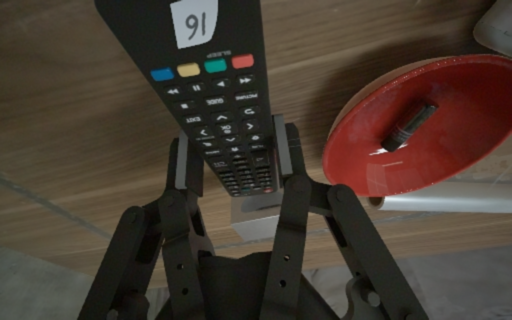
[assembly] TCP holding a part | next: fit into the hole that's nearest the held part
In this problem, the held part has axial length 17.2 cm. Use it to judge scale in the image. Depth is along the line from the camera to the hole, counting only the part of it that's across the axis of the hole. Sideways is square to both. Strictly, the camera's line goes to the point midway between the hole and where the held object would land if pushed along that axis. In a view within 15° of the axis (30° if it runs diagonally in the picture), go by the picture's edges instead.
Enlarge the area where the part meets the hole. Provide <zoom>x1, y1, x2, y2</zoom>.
<zoom>110, 0, 380, 270</zoom>
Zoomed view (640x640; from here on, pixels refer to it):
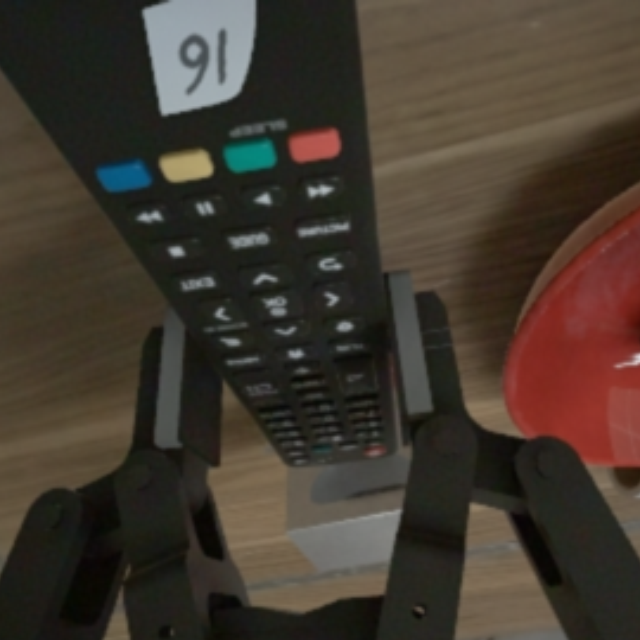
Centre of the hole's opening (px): [361, 476]
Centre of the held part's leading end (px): [341, 449]
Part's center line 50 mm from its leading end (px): [320, 388]
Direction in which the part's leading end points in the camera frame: [0.13, 0.50, 0.86]
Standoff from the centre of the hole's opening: 21.7 mm
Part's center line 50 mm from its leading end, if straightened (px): [295, 366]
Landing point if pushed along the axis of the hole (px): [357, 477]
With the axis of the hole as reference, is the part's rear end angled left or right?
Right
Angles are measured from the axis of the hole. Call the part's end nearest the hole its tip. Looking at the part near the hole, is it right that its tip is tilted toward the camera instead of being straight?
No
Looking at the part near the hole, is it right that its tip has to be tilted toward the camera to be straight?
Yes
